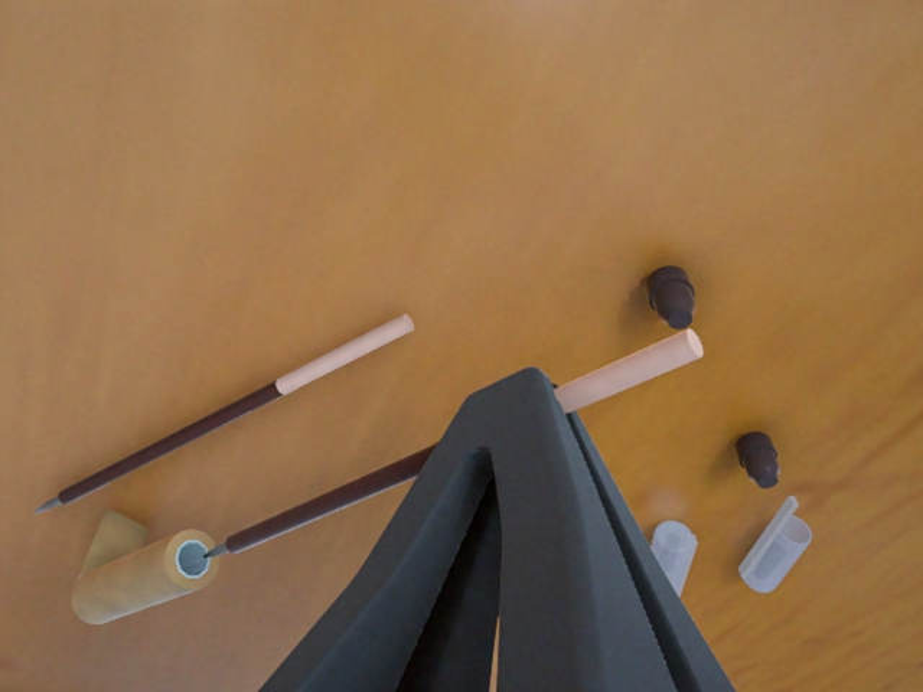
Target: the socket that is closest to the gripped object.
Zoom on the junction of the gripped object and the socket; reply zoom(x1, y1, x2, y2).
zoom(150, 480, 300, 630)
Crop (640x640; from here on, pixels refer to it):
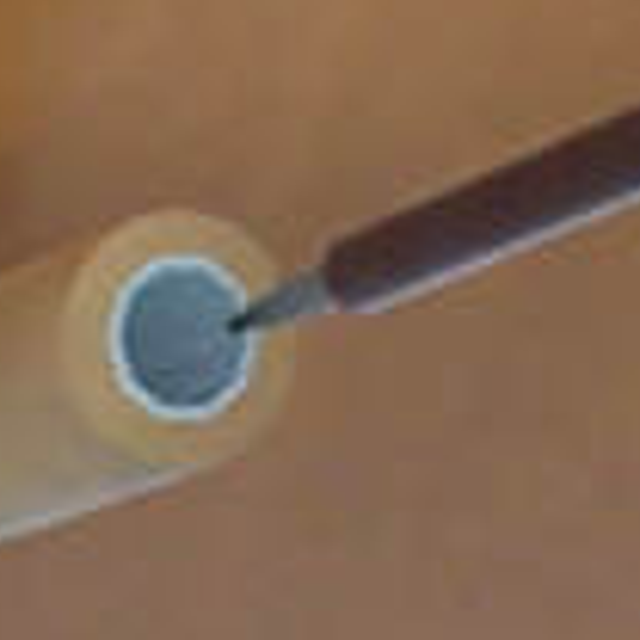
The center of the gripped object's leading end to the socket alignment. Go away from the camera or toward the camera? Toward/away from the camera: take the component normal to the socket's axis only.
Toward
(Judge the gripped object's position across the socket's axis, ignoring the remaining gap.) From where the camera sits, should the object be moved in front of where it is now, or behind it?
in front
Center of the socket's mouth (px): [184, 336]
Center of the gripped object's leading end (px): [228, 328]
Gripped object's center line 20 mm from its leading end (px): [449, 231]
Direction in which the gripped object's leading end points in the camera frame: [-0.72, 0.39, 0.58]
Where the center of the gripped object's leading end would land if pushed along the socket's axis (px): [221, 330]
